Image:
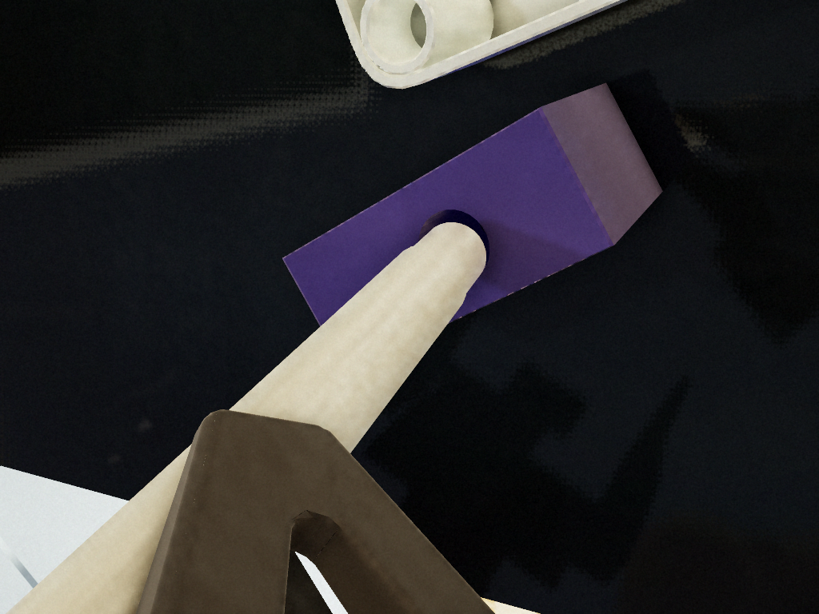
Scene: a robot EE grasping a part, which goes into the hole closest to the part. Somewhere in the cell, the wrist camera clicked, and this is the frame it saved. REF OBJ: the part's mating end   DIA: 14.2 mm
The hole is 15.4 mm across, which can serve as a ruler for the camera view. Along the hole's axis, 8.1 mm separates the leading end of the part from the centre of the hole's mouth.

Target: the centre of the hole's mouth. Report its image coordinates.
(453, 247)

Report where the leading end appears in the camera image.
(455, 252)

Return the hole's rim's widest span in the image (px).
77 px

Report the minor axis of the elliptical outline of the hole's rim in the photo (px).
69 px

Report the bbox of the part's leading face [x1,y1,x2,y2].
[423, 220, 487, 283]

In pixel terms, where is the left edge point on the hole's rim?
(418, 243)

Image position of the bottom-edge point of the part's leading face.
(455, 283)

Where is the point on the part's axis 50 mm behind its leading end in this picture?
(358, 358)

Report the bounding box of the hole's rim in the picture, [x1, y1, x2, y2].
[418, 209, 489, 283]

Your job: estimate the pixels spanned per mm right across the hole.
4.6

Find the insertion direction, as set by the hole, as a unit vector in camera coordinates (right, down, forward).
[0.41, -0.30, 0.86]

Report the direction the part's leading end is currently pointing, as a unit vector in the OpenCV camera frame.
[0.32, -0.36, 0.88]

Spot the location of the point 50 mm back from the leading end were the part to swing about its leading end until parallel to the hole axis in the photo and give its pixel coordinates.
(329, 336)

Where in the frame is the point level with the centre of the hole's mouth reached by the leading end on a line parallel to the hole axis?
(470, 243)

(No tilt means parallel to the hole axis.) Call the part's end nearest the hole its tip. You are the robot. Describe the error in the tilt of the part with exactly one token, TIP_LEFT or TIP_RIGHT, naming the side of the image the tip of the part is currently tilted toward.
TIP_LEFT

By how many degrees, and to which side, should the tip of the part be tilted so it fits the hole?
5° to the right

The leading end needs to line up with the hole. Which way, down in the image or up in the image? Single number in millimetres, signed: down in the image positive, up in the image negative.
1.2

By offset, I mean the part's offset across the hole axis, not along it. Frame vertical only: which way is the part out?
Toward the top

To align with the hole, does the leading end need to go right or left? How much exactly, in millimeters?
left, 3.5 mm

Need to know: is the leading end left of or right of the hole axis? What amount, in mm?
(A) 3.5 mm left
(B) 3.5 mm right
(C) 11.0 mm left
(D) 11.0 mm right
B

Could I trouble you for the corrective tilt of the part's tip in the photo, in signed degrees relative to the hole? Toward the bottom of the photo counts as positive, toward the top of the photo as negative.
+3°

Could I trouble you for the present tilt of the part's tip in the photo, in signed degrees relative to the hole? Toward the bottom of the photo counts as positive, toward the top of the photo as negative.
-3°
